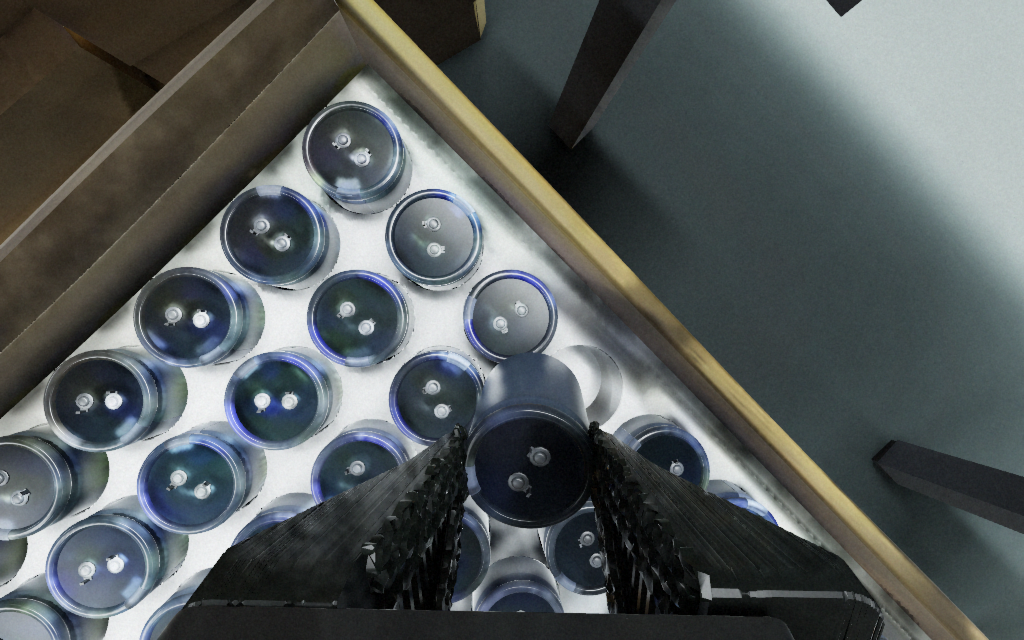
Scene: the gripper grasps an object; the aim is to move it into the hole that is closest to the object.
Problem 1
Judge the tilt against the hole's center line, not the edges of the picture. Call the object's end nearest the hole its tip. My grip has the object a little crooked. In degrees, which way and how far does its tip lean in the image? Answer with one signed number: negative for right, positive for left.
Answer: -8°
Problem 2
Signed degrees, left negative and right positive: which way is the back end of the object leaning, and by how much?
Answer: -8°
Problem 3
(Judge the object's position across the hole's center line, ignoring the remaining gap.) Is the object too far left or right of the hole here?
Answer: left
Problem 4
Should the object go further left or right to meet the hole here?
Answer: right
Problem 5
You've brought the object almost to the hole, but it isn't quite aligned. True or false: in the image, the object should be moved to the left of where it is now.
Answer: False
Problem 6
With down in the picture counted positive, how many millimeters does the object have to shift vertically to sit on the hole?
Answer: 1.0 mm
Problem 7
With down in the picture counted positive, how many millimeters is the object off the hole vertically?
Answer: -1.0 mm
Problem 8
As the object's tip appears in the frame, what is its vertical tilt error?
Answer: Tip tilted up
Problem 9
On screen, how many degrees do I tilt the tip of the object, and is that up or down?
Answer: 13°, down
